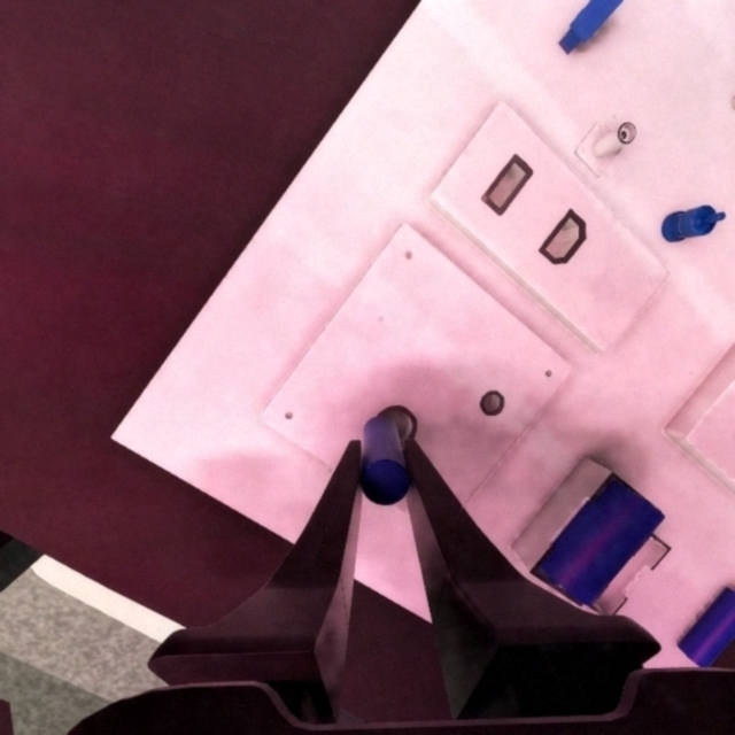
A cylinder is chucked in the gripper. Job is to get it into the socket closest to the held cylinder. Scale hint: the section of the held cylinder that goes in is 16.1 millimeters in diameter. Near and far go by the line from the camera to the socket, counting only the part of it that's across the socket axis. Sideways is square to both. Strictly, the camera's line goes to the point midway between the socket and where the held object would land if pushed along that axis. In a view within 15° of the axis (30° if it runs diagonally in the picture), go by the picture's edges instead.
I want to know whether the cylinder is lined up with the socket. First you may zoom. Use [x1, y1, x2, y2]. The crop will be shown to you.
[320, 380, 440, 500]
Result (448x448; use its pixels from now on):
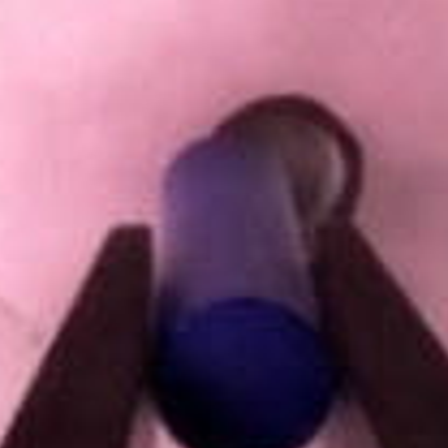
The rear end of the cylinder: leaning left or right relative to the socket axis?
left
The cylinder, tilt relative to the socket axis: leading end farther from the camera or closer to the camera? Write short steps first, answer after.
Leading end at (223, 195)
30 mm back along its center line: (233, 293)
If it were straight, that would be at (270, 298)
The difference has a component of 21.7 px closer to the camera
At about 9.09 px/mm, that's 21.7 / 9.09 = 2.4 mm
Its rear end leans asin(2.4 / 30) = 5° that way, so its leading end points farther from the camera
Answer: farther
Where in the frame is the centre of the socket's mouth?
(279, 180)
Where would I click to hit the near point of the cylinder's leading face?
(195, 139)
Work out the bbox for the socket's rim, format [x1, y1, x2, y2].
[213, 116, 345, 243]
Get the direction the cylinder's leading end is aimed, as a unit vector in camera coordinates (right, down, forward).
[0.01, -0.14, 0.99]
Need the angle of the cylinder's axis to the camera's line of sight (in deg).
19 deg
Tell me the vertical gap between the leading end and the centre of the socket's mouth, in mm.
3.1 mm
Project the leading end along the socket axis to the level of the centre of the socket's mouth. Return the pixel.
(220, 186)
